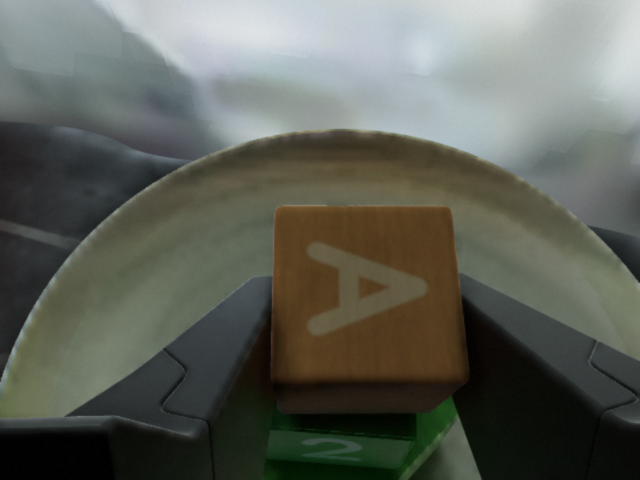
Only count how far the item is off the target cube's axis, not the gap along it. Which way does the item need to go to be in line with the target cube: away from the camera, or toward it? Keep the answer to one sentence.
It needs to go toward the camera.

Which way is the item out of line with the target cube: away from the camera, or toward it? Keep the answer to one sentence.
It is out of line away from the camera.

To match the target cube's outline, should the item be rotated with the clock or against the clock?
with

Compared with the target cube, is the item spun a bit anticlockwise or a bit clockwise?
anticlockwise

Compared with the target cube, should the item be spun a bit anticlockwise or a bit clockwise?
clockwise

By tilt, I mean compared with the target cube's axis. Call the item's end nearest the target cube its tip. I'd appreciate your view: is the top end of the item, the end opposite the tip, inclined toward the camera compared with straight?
Yes

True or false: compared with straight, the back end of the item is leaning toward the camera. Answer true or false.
true

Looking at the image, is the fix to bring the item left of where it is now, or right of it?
The fix is to bring it left.

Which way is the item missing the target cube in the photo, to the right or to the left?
It's missing it to the right.

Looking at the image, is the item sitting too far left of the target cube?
No

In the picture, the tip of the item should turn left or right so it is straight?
right
